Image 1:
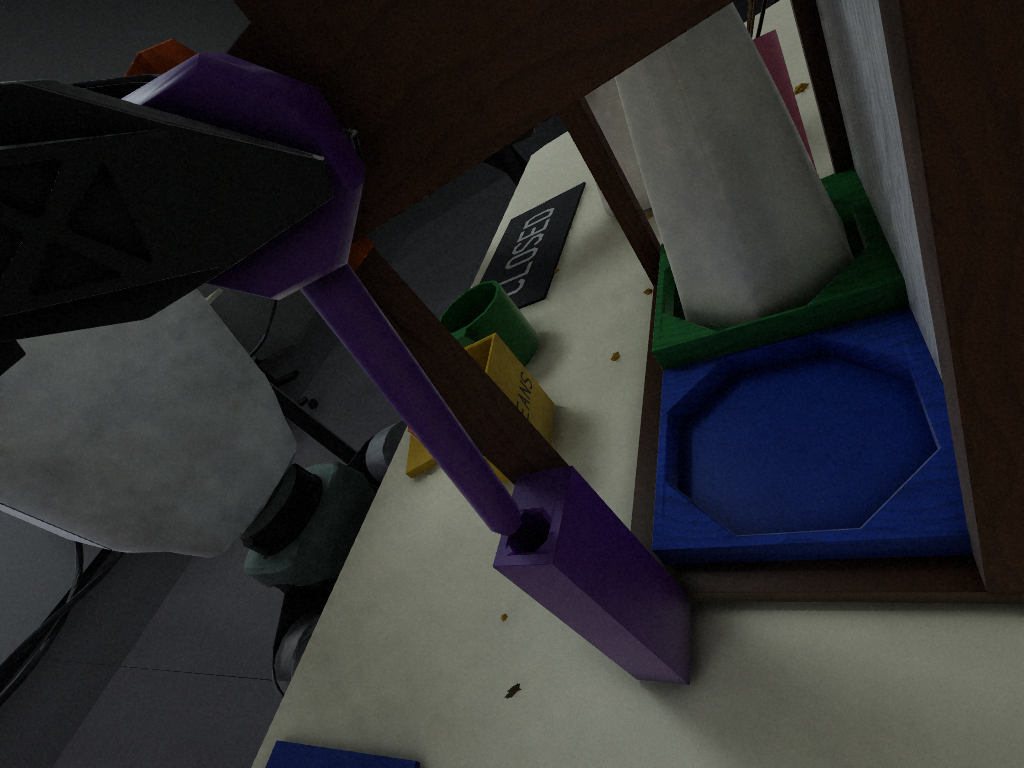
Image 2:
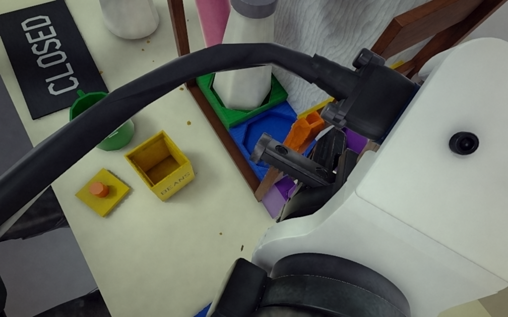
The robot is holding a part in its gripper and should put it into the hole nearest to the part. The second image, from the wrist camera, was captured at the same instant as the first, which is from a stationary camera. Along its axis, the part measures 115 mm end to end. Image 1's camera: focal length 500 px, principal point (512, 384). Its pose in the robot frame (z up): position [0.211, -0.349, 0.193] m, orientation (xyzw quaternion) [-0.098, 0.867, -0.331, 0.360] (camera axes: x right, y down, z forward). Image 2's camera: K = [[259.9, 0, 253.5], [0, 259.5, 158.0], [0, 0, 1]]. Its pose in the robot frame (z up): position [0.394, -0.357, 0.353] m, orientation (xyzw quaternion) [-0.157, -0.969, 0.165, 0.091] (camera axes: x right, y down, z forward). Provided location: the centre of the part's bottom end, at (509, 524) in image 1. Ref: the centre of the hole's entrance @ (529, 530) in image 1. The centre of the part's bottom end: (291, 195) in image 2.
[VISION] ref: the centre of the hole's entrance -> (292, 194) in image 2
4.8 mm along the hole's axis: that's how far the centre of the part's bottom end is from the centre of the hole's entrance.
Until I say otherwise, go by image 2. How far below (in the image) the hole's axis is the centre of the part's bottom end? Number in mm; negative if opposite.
2

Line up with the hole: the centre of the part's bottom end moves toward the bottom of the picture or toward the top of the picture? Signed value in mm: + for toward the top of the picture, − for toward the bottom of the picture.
2

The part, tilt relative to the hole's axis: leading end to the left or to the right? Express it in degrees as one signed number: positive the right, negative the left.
-6

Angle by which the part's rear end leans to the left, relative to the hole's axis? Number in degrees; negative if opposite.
-6

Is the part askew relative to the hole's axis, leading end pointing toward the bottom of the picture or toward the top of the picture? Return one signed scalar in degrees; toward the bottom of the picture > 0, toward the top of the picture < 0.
8

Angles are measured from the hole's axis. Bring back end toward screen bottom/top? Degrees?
Toward screen bottom, 8°

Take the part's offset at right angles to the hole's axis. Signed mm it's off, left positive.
3 mm

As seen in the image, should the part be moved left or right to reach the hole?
Right

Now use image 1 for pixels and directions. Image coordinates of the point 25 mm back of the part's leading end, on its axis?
(467, 468)

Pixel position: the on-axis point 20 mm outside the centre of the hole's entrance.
(486, 492)

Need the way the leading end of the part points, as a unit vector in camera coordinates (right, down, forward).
[0.41, 0.71, 0.57]

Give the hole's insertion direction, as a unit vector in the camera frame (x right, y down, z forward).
[0.56, 0.64, 0.52]

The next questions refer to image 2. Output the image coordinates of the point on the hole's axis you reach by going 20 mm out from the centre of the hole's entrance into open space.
(297, 190)

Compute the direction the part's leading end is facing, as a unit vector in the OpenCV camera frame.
[-0.23, 0.46, 0.86]

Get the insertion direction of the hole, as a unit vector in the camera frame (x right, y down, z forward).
[-0.13, 0.35, 0.93]

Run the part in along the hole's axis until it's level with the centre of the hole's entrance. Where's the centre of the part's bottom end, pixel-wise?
(289, 196)

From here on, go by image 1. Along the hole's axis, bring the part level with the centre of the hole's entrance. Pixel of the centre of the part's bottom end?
(519, 533)

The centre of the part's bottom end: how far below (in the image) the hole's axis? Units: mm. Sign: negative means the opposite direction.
2
